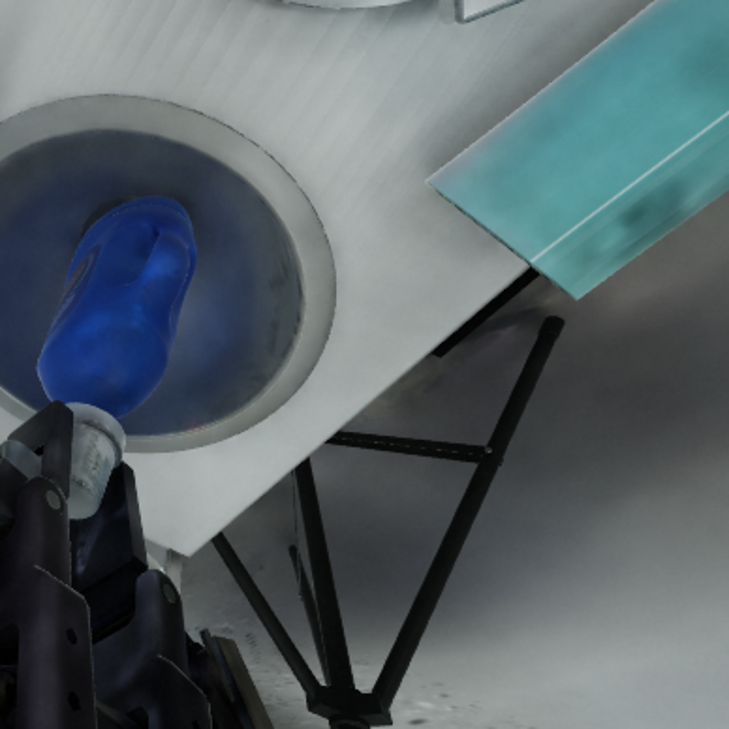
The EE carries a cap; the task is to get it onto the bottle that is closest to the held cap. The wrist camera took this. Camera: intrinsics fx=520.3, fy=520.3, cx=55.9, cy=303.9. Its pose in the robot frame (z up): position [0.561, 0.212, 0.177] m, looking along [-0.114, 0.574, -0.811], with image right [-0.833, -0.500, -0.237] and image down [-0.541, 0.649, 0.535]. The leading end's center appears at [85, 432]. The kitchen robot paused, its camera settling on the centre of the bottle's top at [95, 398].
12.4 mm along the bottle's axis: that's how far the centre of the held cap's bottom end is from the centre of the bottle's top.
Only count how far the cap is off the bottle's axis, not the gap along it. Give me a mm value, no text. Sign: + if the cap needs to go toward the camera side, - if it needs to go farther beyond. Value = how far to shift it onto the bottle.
3
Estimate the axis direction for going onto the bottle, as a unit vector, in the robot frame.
[0.00, 0.00, -1.00]
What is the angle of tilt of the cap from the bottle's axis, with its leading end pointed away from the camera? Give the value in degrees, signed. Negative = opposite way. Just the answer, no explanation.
-2
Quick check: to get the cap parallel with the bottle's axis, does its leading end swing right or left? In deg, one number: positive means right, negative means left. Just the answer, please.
-2
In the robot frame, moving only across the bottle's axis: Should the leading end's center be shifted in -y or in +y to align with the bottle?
-y
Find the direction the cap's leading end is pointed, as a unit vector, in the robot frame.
[-0.02, -0.05, -1.00]
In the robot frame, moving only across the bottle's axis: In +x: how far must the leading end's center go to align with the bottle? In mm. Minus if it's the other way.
1
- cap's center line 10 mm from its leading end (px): [77, 457]
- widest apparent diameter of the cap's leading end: 83 px
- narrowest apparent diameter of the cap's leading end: 54 px
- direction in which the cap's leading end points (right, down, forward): [0.28, -0.55, 0.79]
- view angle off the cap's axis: 50°
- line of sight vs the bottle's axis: 44°
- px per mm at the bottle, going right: 3.1
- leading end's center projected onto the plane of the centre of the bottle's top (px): [92, 404]
